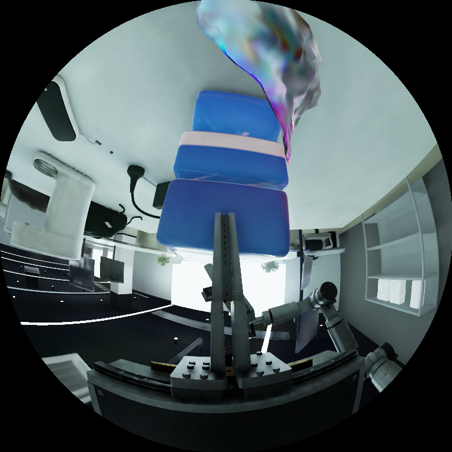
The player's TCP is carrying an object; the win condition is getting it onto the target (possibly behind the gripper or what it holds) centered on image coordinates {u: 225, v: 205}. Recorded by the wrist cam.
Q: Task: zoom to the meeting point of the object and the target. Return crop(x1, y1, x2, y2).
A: crop(120, 80, 350, 310)
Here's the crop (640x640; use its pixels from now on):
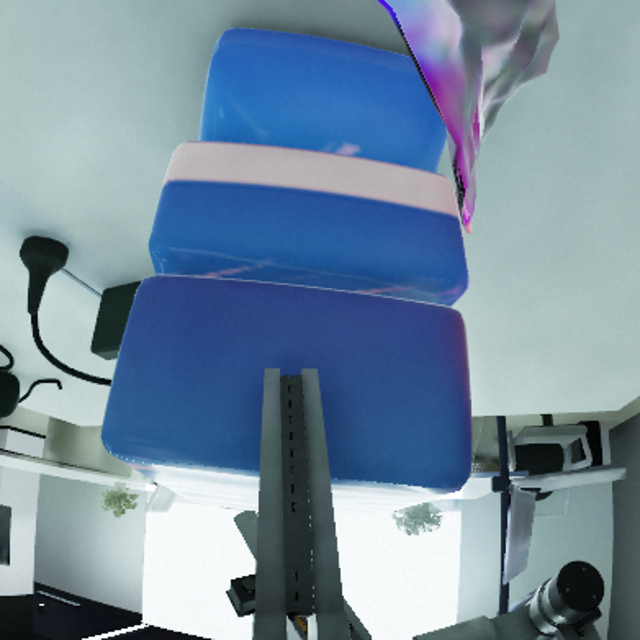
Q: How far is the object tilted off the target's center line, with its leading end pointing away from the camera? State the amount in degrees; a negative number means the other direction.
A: 3.9
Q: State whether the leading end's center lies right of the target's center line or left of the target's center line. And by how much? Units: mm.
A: Right, 1 mm
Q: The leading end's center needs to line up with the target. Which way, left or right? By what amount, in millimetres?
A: Left, 1 mm
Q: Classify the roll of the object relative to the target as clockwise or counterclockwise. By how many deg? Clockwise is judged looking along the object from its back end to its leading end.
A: Counterclockwise, 4.5 deg
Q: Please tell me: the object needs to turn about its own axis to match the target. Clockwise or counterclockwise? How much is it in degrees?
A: Clockwise, 4.5 deg
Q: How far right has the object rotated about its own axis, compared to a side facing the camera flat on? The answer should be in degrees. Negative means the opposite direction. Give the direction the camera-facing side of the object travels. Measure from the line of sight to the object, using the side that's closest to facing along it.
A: 0.5
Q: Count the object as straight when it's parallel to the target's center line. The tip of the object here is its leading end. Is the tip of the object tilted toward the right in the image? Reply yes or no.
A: yes
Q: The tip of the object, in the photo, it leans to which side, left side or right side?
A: right
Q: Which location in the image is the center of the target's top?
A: [293, 348]
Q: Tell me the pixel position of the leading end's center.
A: [293, 370]
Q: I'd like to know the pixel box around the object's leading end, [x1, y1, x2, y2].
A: [154, 271, 452, 423]
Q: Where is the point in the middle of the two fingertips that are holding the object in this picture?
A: [290, 386]
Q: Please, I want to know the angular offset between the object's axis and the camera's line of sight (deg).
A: 67.2 deg
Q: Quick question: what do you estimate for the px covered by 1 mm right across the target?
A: 2.3
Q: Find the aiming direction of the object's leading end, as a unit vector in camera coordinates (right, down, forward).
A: [0.09, -0.95, 0.31]
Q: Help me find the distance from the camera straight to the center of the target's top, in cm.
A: 19.1 cm
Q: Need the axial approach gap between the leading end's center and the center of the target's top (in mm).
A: 11 mm
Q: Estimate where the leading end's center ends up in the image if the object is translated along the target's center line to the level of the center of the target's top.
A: [294, 347]
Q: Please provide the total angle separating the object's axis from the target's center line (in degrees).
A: 4.8 deg
